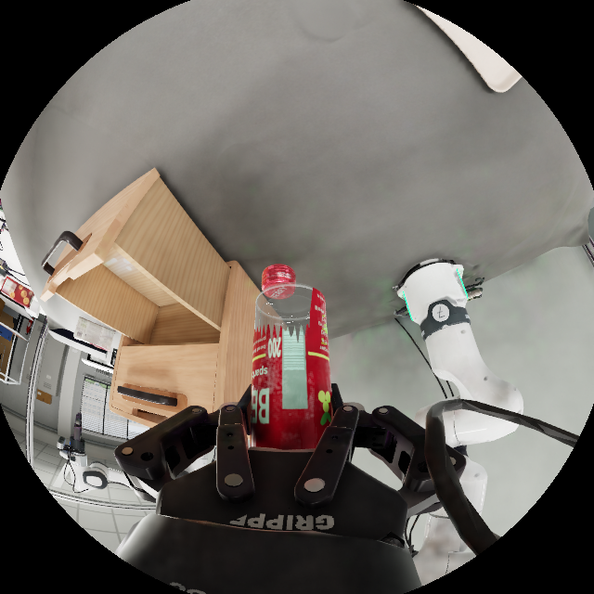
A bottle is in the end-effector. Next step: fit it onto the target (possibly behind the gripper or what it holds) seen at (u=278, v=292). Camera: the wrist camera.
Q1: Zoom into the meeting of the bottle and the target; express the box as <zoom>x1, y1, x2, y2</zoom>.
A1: <zoom>210, 260, 370, 420</zoom>
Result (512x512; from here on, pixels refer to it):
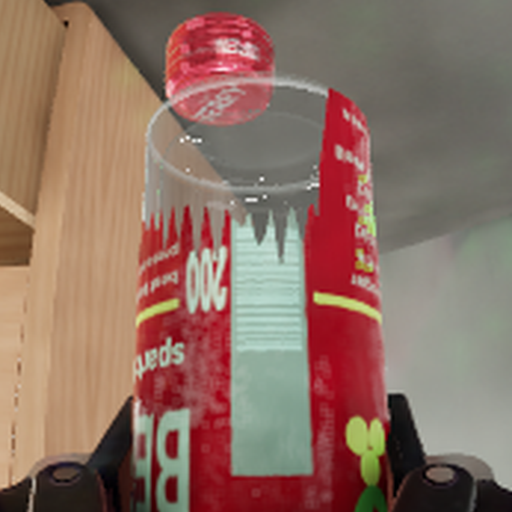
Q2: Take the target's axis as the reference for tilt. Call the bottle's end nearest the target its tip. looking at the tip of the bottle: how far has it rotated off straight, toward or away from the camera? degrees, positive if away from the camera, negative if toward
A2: +3°
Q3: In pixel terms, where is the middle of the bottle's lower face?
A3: (256, 127)
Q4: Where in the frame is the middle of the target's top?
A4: (219, 104)
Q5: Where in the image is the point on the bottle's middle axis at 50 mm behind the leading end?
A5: (258, 324)
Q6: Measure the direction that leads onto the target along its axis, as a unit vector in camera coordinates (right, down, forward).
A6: [-0.02, -0.86, 0.50]
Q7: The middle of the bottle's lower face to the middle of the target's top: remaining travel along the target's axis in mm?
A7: 7 mm
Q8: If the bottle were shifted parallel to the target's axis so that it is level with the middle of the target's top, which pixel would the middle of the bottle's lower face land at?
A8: (256, 104)
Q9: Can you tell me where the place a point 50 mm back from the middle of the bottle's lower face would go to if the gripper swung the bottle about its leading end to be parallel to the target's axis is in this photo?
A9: (258, 326)
